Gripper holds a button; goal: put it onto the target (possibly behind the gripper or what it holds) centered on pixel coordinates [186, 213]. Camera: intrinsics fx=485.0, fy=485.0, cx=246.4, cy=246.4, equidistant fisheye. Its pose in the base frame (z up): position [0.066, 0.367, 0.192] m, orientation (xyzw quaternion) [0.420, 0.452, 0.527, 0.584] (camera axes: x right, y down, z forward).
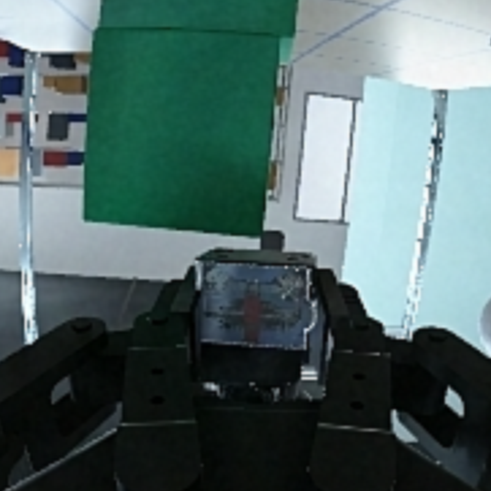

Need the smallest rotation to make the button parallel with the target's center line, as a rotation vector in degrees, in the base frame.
[3, 7, 0]
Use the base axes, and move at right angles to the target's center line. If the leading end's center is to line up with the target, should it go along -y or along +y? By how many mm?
-y, 22.9 mm
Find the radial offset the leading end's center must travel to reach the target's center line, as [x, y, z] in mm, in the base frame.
[0.3, -22.9, 0.0]
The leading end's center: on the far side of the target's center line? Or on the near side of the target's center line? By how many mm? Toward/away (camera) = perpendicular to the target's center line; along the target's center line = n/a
Unclear from this view: probably between 8.0 mm to the near side and 9.0 mm to the far side. I'd look again from closer, or from another side.
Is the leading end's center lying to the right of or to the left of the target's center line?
right
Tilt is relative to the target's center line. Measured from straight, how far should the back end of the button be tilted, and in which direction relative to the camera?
7°, away from the camera
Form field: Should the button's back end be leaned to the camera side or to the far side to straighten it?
The back end should be leaned 7° to the far side.
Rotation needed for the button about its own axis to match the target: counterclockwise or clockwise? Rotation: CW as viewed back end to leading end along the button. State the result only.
clockwise
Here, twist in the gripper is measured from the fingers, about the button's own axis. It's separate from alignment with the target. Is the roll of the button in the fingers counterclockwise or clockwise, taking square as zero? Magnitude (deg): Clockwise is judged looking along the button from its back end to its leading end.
counterclockwise, 7°
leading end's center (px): (258, 255)
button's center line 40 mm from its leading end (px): (253, 379)
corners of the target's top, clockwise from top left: (80, 221), (133, 196), (266, 208), (262, 239)
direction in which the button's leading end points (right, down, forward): [0.04, -0.99, -0.12]
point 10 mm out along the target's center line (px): (184, 246)
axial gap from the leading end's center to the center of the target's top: 10.6 mm
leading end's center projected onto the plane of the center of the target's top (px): (262, 220)
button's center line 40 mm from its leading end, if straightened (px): (247, 372)
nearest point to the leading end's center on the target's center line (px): (183, 248)
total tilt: 7°
